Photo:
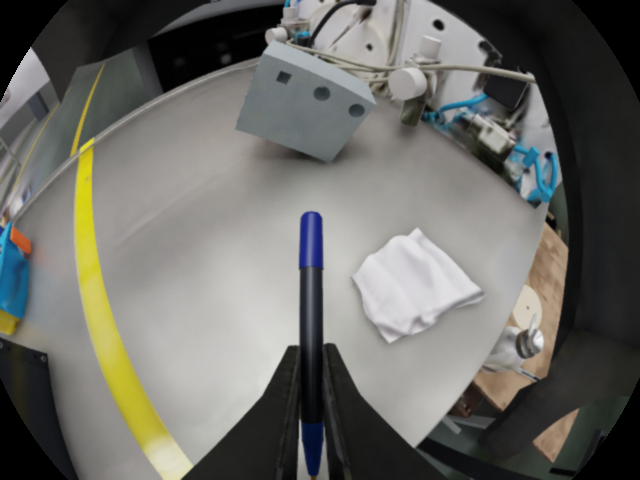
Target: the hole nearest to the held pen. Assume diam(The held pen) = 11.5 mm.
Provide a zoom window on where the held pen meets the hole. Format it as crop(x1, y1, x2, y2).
crop(150, 0, 460, 310)
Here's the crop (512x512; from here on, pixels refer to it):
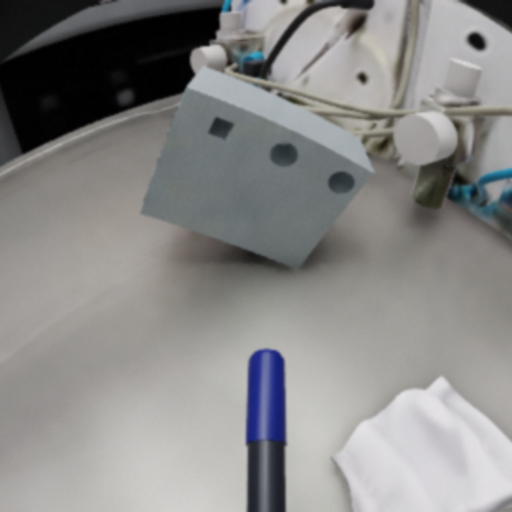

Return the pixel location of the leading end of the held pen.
(266, 355)

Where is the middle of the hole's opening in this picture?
(284, 154)

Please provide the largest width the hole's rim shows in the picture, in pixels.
28 px

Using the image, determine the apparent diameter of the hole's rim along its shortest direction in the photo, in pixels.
24 px

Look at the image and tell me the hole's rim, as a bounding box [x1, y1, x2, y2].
[269, 142, 298, 166]

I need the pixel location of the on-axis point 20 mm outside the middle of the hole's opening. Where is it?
(284, 170)

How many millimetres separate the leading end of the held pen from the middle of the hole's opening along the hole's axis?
133.6 mm

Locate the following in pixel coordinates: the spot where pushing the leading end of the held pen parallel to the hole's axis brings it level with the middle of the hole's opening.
(271, 160)

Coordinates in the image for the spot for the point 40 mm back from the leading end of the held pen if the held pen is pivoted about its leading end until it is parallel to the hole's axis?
(264, 482)

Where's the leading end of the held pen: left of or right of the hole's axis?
left

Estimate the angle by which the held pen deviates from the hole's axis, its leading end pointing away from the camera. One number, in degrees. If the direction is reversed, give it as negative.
-9

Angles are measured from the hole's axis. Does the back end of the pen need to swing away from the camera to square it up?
No

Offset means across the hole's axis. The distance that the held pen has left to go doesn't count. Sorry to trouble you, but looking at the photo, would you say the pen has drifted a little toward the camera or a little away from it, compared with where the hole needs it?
away
